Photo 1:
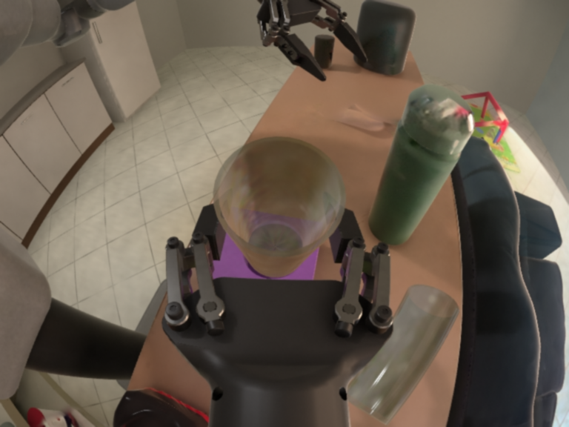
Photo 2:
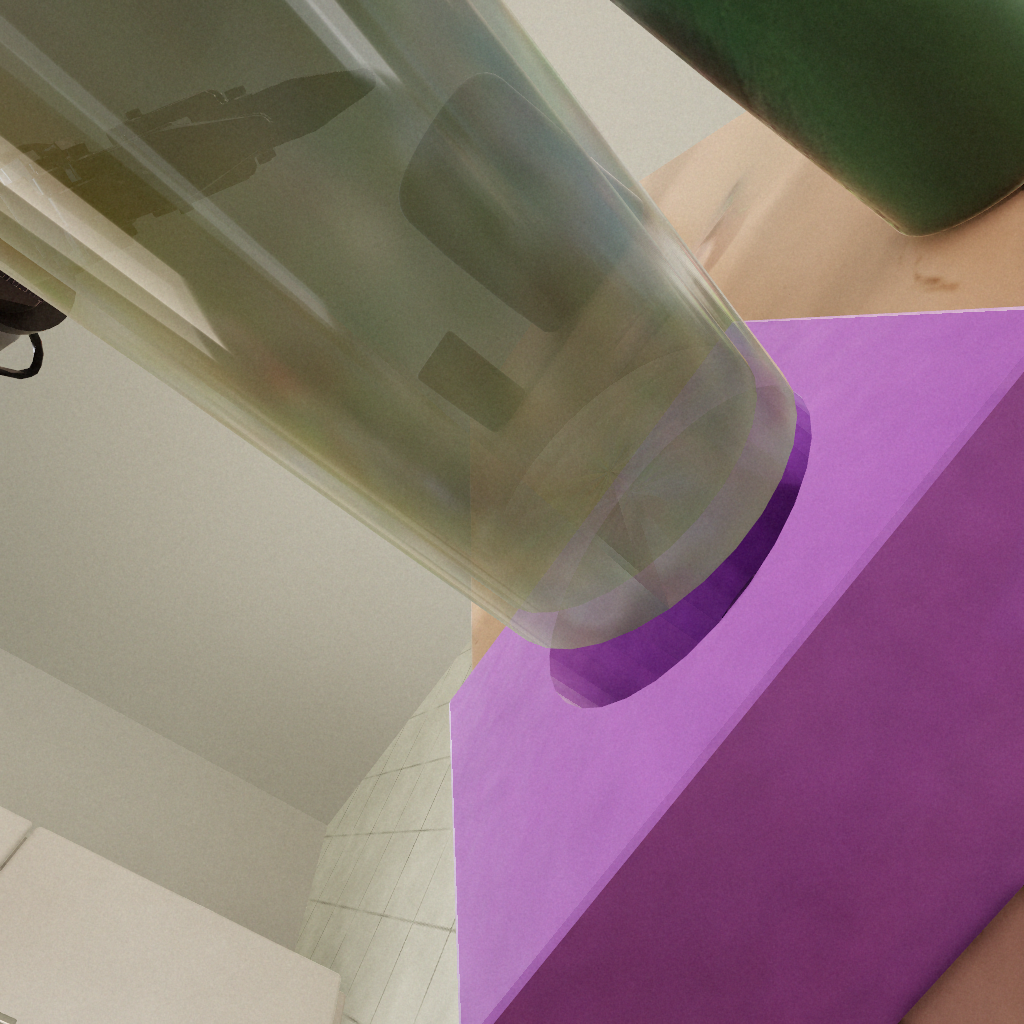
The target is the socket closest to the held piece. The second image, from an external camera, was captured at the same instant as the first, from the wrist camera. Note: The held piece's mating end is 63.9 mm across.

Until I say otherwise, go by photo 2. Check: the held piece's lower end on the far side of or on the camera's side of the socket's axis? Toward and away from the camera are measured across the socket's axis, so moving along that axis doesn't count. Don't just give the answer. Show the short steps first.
Photo 2: leading end at [630, 492], socket at [662, 539]
Photo 1: leading end at [275, 247], socket at [273, 249]
Let g be the gap along the axis, d the offset away from photo 2's camera, and s the offset downward in photo 2
s ≈ -3.4 mm
In photo 2 it looks 9.2 mm out along the axis: 0.92 g + 0.38 d + 0.01 s = 9.2
In photo 1 it looks 1.7 mm out along the axis: 0.44 g + 0.85 d + 0.31 s = 1.7
Solving: g = 11.1 mm, d = -2.5 mm
Answer: camera's side
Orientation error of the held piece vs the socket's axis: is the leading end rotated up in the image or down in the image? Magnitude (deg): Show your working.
Leading end at [630, 492]
50 mm back along its center line: [414, 283]
If it were straight, that would be at [386, 316]
The difference has a component of 39.8 px up in the image
At about 6.66 px/mm, that's 39.8 / 6.66 = 6.0 mm
Its rear end leans asin(6.0 / 50) = 7° that way, so its leading end points down in the image
Answer: 7 deg down
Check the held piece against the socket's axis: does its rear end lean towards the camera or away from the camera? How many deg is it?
12 deg towards
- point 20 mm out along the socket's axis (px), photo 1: [271, 241]
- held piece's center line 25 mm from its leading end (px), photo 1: [275, 241]
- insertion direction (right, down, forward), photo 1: [0.03, 0.56, 0.83]
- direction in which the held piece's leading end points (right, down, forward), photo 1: [-0.05, 0.36, 0.93]
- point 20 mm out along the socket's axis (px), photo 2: [574, 476]
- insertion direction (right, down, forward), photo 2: [0.81, 0.55, 0.21]
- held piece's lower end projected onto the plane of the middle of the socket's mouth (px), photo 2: [678, 527]
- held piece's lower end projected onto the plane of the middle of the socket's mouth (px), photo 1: [275, 252]
